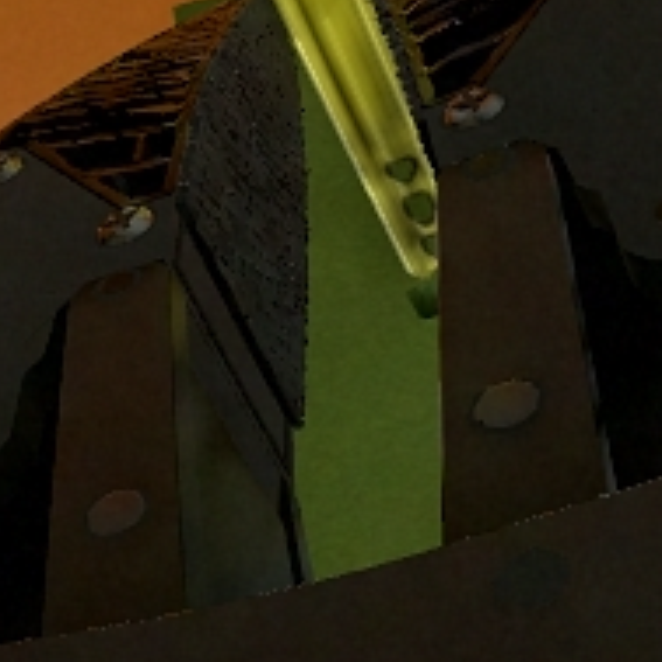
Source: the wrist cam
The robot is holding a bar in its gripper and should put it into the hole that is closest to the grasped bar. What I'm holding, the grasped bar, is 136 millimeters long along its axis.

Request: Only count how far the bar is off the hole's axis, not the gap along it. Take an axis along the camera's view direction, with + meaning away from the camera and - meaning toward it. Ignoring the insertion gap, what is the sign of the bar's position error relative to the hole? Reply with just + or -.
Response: +
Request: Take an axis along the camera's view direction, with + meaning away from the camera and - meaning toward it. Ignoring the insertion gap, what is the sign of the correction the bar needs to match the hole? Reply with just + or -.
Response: -
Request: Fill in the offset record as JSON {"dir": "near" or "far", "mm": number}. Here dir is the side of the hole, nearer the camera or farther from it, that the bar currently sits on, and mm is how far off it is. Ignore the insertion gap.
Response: {"dir": "far", "mm": 2}
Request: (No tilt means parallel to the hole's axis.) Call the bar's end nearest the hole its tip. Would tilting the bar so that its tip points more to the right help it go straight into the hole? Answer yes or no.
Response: no
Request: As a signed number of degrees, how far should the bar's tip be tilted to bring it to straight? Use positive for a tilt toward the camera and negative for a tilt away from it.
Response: -15°
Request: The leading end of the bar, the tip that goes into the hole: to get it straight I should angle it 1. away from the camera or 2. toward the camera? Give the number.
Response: 1
